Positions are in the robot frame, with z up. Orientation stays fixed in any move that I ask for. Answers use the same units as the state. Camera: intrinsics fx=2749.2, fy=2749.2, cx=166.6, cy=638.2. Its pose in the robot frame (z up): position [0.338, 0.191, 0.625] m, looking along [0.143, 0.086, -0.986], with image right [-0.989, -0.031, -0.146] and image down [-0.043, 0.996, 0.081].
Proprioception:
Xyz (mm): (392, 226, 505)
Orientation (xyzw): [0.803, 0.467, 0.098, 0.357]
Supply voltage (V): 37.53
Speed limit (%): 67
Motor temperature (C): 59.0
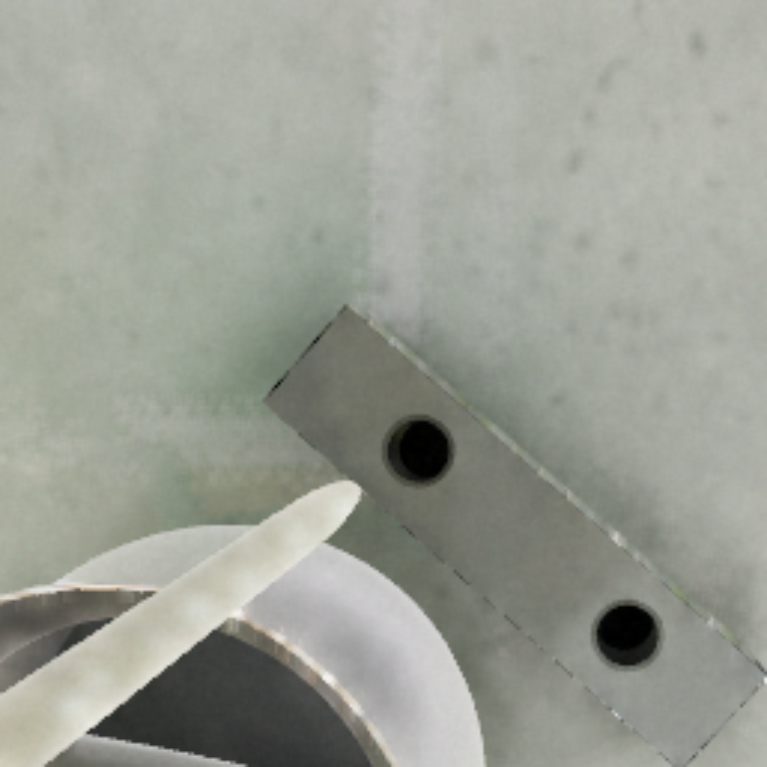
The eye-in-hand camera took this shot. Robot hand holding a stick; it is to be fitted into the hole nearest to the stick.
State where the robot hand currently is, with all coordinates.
(392, 226, 505)

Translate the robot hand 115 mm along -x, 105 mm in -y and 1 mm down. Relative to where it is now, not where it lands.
(-115, -105, -1)
